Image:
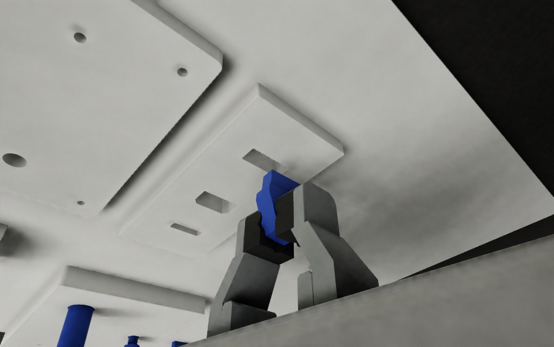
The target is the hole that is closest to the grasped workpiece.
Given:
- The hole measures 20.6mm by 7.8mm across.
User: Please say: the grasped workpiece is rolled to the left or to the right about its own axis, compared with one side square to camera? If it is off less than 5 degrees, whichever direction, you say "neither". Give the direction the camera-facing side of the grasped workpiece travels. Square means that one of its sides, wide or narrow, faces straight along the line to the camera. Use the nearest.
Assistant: right
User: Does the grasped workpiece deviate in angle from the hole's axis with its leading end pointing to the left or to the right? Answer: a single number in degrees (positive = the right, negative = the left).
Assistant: 8
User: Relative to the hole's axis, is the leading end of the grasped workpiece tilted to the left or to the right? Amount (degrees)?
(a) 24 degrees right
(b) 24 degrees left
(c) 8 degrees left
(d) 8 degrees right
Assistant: d
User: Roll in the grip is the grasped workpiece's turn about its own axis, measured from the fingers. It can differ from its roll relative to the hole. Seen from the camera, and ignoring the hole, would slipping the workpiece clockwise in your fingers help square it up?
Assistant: Yes
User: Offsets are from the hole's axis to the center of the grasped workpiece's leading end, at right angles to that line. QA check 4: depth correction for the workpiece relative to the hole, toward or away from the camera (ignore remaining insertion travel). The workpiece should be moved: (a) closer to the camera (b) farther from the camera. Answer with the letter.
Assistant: a
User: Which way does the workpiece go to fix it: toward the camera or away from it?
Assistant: Toward the camera, 1 mm.
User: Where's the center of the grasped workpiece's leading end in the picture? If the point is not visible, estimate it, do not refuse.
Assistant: [284, 182]
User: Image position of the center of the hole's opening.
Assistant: [265, 163]
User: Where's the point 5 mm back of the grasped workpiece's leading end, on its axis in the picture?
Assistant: [284, 191]
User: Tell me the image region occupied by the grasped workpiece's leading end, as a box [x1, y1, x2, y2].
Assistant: [263, 169, 305, 194]
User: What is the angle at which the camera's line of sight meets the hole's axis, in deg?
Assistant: 48 degrees
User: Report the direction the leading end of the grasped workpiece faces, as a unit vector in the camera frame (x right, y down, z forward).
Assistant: [0.06, -0.76, 0.65]
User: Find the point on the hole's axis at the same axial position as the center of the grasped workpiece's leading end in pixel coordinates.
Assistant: [267, 182]
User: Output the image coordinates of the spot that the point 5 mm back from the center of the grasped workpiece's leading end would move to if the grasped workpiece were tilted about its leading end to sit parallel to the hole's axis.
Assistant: [285, 191]
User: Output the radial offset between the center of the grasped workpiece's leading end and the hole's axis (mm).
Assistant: 7 mm
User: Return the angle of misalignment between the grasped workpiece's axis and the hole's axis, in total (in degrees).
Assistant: 8 degrees
